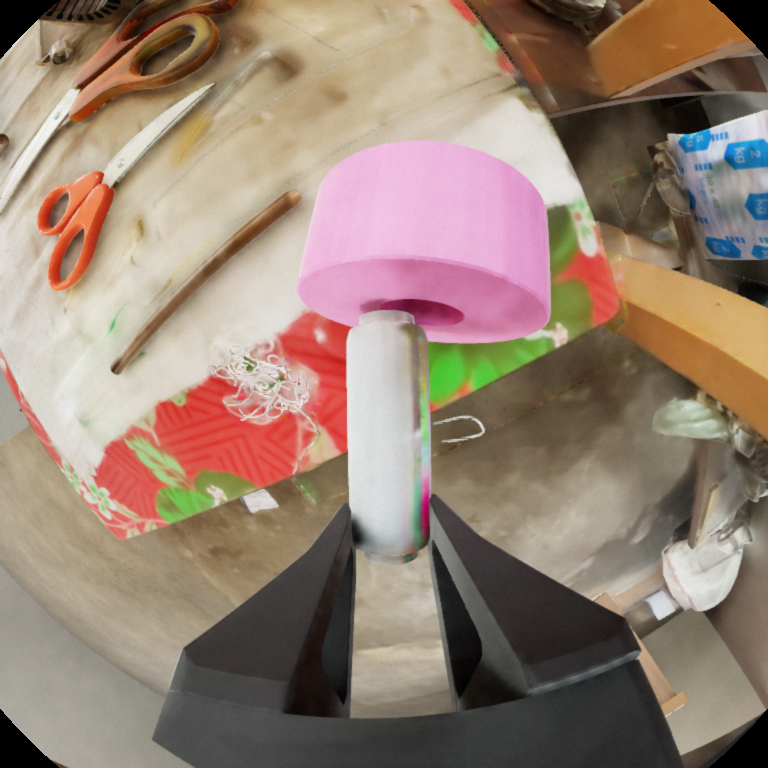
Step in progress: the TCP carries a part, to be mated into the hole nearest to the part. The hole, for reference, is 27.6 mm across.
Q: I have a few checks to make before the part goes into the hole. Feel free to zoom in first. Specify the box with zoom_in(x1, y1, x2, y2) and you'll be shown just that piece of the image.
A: zoom_in(200, 240, 560, 600)
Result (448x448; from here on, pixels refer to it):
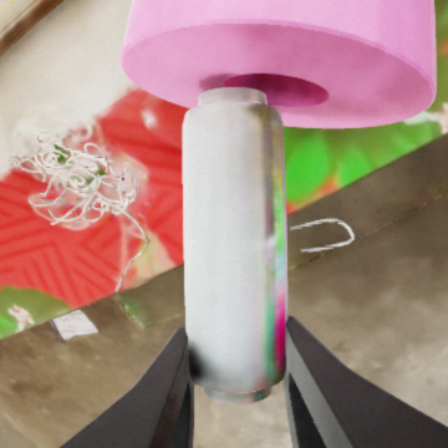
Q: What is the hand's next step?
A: Tilt the part's back end 8° to the left, pivoting on its leading end. Move the part 11.1 mm to the right. Then guide it straight in.
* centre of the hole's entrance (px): (276, 91)
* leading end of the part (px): (232, 97)
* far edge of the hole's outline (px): (272, 105)
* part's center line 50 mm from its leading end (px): (236, 293)
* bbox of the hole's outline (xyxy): [223, 73, 329, 106]
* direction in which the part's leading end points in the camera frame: [-0.02, -1.00, 0.10]
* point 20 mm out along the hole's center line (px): (267, 167)
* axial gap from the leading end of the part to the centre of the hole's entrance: 2.8 mm
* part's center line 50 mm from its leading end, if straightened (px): (207, 291)
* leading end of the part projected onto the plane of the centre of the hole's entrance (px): (233, 87)
